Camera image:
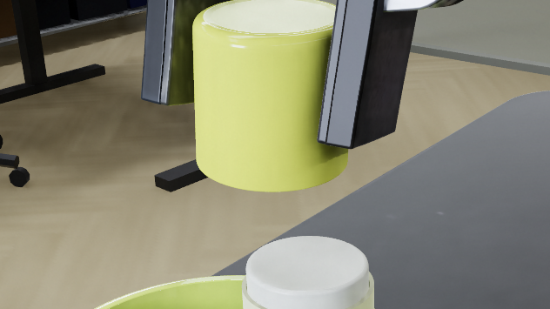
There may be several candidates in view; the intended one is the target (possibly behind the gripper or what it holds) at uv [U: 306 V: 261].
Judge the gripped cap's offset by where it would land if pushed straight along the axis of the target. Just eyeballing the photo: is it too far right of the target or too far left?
It's too far left.

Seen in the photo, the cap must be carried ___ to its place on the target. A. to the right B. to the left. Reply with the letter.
A

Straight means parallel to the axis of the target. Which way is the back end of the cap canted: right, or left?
It's canted right.

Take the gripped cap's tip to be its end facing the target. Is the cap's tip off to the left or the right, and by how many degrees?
The left, 2.9°

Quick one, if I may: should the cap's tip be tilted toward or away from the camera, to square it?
Toward

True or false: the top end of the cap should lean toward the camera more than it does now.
False

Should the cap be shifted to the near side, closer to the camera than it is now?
Yes

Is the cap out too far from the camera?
Yes

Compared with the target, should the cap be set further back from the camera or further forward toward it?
Further forward
